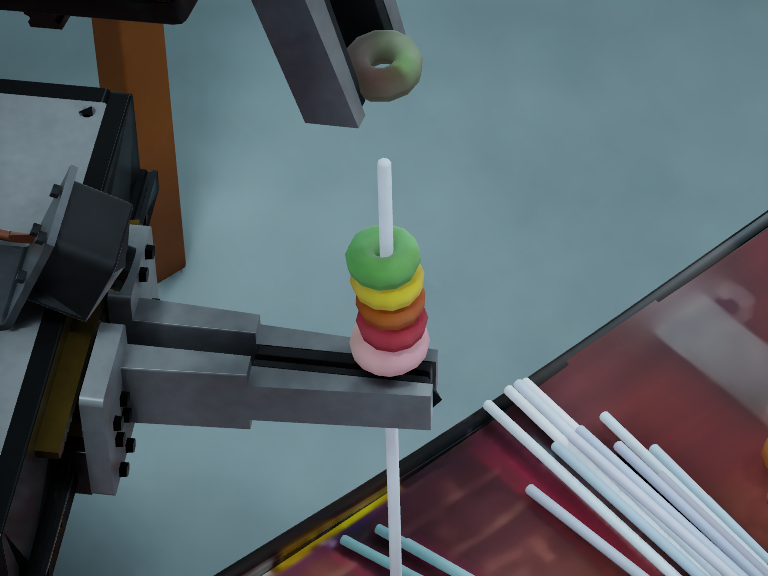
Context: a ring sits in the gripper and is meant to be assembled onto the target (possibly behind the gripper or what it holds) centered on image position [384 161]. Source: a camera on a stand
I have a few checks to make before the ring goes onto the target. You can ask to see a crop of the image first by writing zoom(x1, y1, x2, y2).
zoom(290, 30, 490, 230)
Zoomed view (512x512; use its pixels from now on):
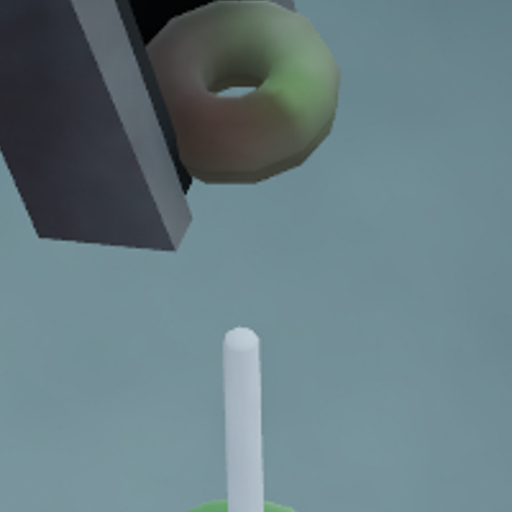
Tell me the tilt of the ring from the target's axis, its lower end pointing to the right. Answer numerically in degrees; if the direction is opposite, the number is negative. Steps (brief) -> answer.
Lower end at [240, 121]
10 mm back along its center line: [229, 42]
If it were straight, that would be at [239, 35]
The difference has a component of 10.0 px to the left
At about 11.6 px/mm, that's 10.0 / 11.6 = 0.9 mm
Its rear end leans asin(0.9 / 10) = 5° that way, so its lower end points to the right
Answer: 5
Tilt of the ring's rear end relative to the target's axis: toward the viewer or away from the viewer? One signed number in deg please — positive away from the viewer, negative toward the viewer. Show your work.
Lower end at [240, 121]
10 mm back along its center line: [229, 42]
If it were straight, that would be at [239, 35]
The difference has a component of 5.7 px toward the viewer
At about 7.7 px/mm, that's 5.7 / 7.7 = 0.7 mm
Its rear end leans asin(0.7 / 10) = 4° that way, so its lower end points away from the viewer
Answer: -4
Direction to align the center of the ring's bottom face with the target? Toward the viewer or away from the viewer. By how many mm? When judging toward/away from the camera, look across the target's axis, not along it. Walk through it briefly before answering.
Lower end at [240, 121], target at [240, 337]
Gap along the axis ≈ 28.5 mm
Pushed straight on, it lands at [244, 356]
Its miss has a component of 19.5 px toward the viewer
Scale that way ≈ 7.68 px/mm
Offset = 19.5 / 7.68 = 2.5 mm
Answer: Away, 2.5 mm
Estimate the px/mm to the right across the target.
11.0
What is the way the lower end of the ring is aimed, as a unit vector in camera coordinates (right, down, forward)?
[0.10, 0.63, 0.77]
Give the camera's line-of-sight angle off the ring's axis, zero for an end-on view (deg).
44°
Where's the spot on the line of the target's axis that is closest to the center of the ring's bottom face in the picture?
[237, 102]
